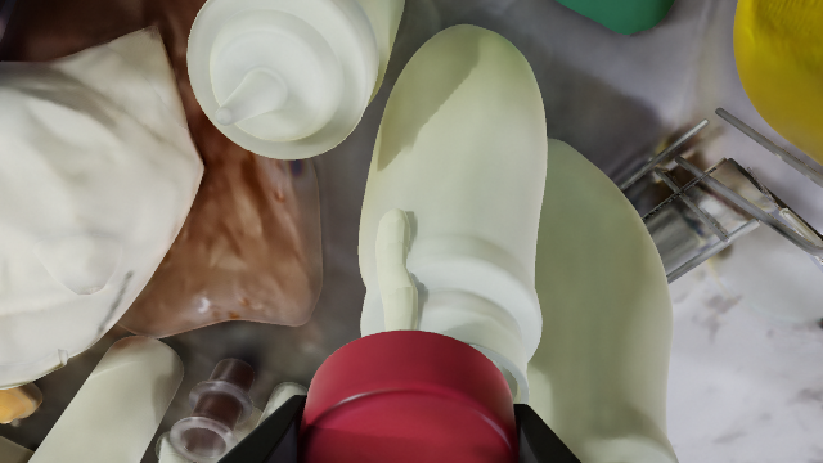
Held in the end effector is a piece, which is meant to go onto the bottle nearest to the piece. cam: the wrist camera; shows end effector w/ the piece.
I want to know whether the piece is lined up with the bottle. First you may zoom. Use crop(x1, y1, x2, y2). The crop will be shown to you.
crop(240, 93, 610, 463)
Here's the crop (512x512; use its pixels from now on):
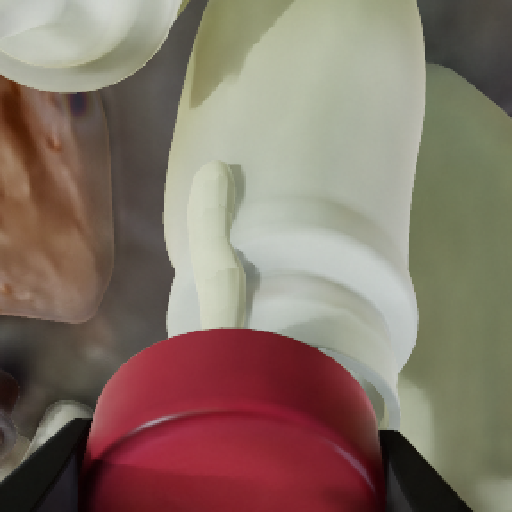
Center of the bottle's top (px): (290, 423)
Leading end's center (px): (235, 438)
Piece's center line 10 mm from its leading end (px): (231, 499)
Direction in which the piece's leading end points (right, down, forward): [0.04, -0.49, 0.87]

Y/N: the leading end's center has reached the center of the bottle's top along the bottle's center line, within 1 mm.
No
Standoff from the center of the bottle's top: 14 mm
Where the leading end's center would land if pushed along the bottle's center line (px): (238, 366)

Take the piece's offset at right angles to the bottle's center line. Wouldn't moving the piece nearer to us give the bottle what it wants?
No

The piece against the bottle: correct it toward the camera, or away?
away

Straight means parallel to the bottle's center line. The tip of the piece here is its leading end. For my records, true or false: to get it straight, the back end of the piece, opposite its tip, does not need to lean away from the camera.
False

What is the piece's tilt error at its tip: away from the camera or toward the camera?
The tip is off by 2.0° away from the camera.
